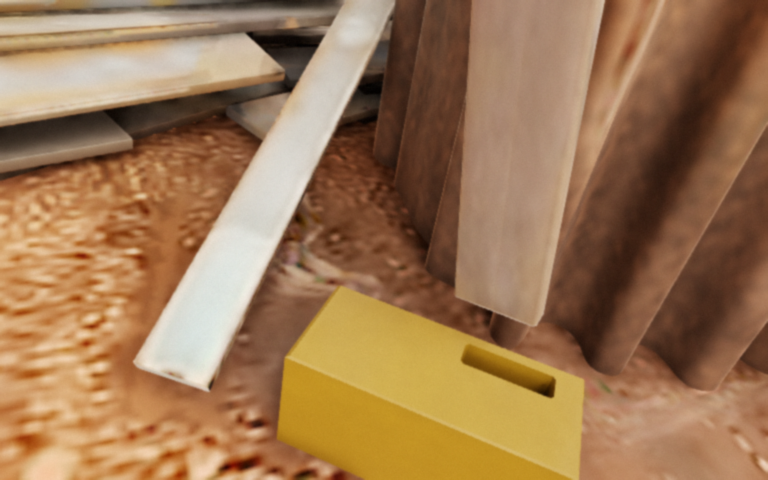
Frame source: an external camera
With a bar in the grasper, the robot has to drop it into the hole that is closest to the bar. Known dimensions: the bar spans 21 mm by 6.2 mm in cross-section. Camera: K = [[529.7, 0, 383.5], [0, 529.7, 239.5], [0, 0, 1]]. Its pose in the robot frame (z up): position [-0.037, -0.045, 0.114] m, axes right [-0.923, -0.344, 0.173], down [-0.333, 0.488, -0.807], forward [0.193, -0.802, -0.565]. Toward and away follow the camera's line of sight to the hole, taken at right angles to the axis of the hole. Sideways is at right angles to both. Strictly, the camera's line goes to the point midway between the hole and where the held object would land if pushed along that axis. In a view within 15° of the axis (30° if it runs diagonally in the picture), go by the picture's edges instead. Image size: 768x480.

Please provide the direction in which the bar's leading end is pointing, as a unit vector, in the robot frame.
[-0.19, -0.08, -0.98]

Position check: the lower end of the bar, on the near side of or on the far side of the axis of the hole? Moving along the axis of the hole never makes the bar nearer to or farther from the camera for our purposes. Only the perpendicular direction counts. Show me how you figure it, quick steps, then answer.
Leading end at [497, 303], hole at [508, 370]
Gap along the axis ≈ 7.2 mm
Pushed straight in, it lands at [489, 325]
Its miss has a component of 33.1 px to the far side
Scale that way ≈ 2.78 px/mm
Offset = 33.1 / 2.78 = 11.9 mm
So: Far side

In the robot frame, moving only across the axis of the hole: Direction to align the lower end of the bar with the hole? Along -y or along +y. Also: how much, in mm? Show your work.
Move right ≈ 8.0 mm, along [-1.00, 0.09, 0.00]
Move to the far side ≈ -11.9 mm, along [-0.09, -1.00, 0.00]
y: 8.0 × 0.09 + -11.9 × -1.0 = 12.6 mm
So: 12.6 mm +y

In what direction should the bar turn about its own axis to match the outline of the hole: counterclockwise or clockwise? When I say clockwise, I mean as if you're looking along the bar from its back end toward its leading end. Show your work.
Across its leading end, its midline runs from [458, 288] to [540, 319]
Matched to the hole, that would run from [455, 294] to [542, 313]
So it's rolled about 13° clockwise
So: Counterclockwise

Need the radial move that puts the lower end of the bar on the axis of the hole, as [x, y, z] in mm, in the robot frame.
[-6.9, 12.6, 0.0]

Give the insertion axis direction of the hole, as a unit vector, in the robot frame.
[0.00, 0.00, -1.00]

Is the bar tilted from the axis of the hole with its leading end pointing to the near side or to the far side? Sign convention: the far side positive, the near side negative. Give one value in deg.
6

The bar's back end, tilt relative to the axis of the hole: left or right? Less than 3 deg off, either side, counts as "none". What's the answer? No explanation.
Left

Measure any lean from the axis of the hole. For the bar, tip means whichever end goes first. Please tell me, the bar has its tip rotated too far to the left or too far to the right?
Too far to the right.

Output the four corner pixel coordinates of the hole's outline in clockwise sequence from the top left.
[466, 342], [556, 377], [553, 399], [459, 362]

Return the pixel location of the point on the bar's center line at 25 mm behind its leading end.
[508, 217]

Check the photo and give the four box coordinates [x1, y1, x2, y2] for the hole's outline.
[459, 342, 556, 399]

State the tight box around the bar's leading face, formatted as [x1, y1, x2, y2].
[453, 282, 544, 327]

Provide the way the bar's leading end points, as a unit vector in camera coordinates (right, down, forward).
[0.03, 0.81, 0.58]

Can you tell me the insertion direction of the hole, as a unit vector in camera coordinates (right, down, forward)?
[-0.17, 0.81, 0.56]

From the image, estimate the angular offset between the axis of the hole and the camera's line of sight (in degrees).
47
